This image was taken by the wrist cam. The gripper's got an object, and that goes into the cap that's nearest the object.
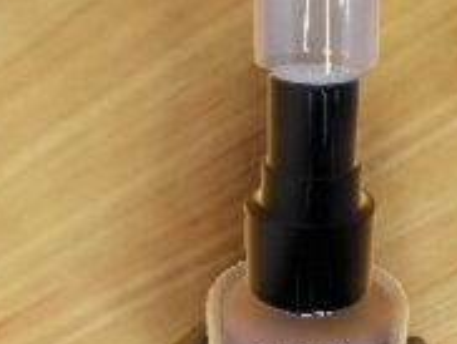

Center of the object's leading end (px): (314, 73)
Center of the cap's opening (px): (316, 61)
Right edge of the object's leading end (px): (361, 75)
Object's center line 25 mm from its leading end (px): (310, 217)
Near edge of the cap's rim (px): (316, 73)
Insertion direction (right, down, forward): [0.03, -0.91, -0.41]
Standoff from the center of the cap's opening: 1.4 mm
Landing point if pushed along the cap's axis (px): (314, 64)
